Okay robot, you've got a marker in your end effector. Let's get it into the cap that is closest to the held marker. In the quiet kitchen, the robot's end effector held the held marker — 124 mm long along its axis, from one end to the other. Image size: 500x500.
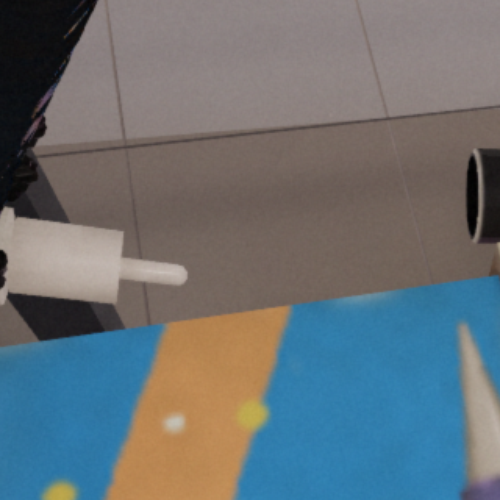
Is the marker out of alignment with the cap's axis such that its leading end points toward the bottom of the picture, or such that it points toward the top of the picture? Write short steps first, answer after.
Leading end at (187, 276)
10 mm back along its center line: (82, 263)
If it were straight, that would be at (85, 277)
The difference has a component of 14.5 px toward the top of the picture
At about 9.91 px/mm, that's 14.5 / 9.91 = 1.5 mm
Its tail end leans asin(1.5 / 10) = 9° that way, so its leading end points toward the bottom of the picture
Answer: Down
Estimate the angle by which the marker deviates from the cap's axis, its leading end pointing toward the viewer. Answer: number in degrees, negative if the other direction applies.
-12
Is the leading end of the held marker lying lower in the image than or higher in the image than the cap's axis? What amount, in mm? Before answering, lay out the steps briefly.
Leading end at (187, 276), cap at (472, 196)
Gap along the axis ≈ 30.2 mm
Pushed straight in, it lands at (473, 274)
Its miss has a component of 77.9 px toward the bottom of the picture
Scale that way ≈ 9.16 px/mm
Offset = 77.9 / 9.16 = 8.5 mm
Answer: Lower, 8.5 mm
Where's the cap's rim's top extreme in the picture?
(472, 155)
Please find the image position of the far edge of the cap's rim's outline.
(466, 197)
